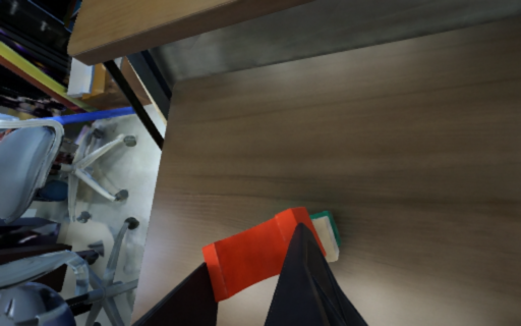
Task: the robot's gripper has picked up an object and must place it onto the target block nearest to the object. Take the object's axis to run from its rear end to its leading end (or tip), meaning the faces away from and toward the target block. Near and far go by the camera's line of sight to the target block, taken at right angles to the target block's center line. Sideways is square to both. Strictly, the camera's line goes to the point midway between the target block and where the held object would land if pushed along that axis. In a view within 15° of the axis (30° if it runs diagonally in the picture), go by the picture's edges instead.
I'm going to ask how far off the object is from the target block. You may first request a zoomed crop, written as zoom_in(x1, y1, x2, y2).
zoom_in(180, 116, 390, 326)
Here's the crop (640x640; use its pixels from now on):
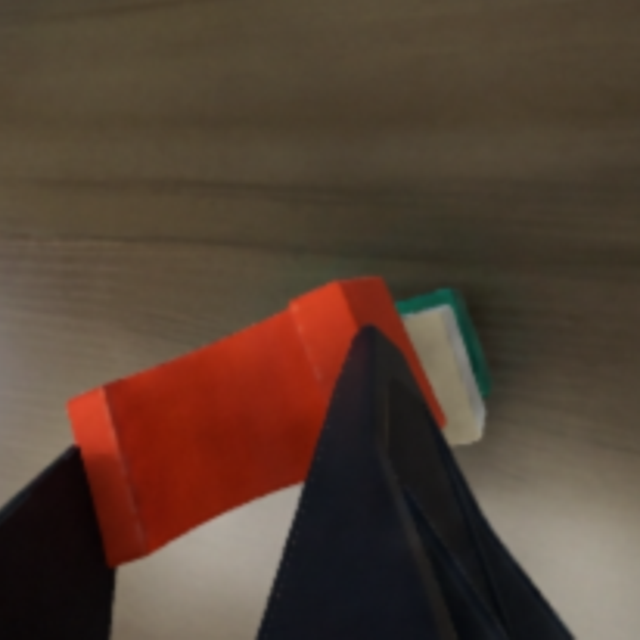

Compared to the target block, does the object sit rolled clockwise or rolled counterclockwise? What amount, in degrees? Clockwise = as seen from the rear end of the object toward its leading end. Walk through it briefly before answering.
Across its leading end, its midline runs from (257, 327) to (309, 471)
Matched to the target block, that would run from (264, 325) to (301, 473)
So it's rolled about 7° counterclockwise
Answer: counterclockwise, 7°

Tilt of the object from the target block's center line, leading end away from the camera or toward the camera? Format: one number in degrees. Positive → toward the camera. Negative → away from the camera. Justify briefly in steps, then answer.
Leading end at (282, 397)
20 mm back along its center line: (238, 416)
If it were straight, that would be at (245, 412)
The difference has a component of 7.5 px away from the camera
At about 5.15 px/mm, that's 7.5 / 5.15 = 1.5 mm
Its rear end leans asin(1.5 / 20) = 4° that way, so its leading end points toward the camera
Answer: 4

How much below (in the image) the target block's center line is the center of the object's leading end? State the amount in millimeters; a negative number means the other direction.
-5.3

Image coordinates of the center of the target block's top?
(333, 400)

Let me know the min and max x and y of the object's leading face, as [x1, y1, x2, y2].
[148, 273, 448, 512]

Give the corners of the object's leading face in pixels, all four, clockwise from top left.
(148, 375), (381, 273), (448, 424), (189, 512)

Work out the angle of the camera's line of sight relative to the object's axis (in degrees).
25°

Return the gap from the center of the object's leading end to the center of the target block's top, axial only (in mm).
25.9 mm

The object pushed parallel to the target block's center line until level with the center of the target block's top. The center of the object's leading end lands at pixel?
(317, 382)

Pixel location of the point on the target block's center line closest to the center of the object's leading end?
(300, 419)
